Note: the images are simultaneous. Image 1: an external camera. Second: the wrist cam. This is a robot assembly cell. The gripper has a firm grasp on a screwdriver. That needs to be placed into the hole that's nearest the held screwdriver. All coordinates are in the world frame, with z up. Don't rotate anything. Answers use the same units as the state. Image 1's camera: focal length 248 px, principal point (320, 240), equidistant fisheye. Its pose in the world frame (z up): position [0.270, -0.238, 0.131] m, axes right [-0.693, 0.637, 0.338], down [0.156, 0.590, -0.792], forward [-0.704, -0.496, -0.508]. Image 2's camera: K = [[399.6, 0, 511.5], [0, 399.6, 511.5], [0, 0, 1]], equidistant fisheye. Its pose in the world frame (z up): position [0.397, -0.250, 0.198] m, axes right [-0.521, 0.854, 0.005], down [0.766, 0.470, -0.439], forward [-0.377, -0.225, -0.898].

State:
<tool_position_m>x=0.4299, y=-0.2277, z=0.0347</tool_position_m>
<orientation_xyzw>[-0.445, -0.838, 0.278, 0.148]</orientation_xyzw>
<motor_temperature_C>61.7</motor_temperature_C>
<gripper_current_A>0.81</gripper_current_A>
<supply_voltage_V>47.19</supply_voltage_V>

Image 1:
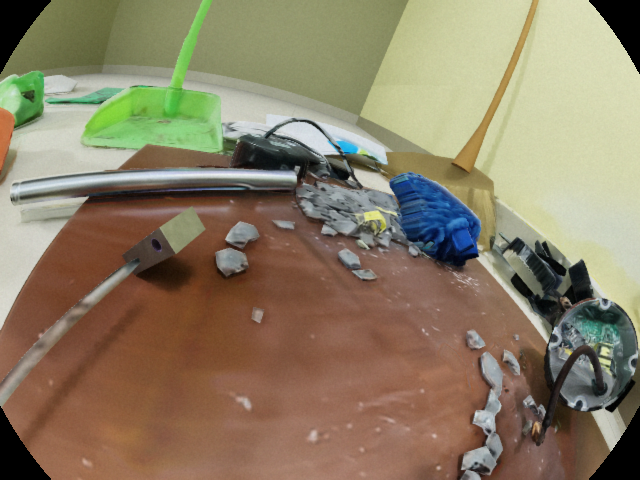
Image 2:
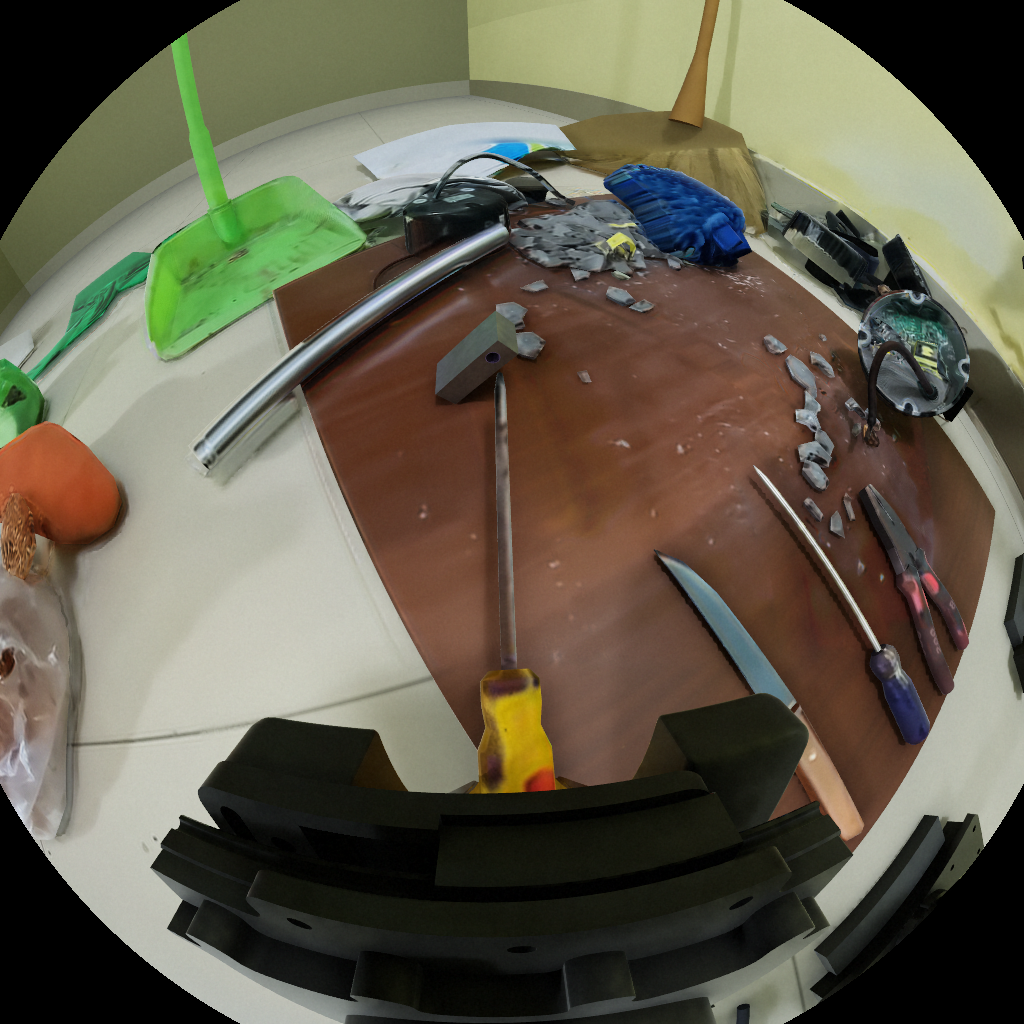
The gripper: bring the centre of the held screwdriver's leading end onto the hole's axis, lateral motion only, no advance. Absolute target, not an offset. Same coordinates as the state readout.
x=0.4317, y=-0.2302, z=0.0317
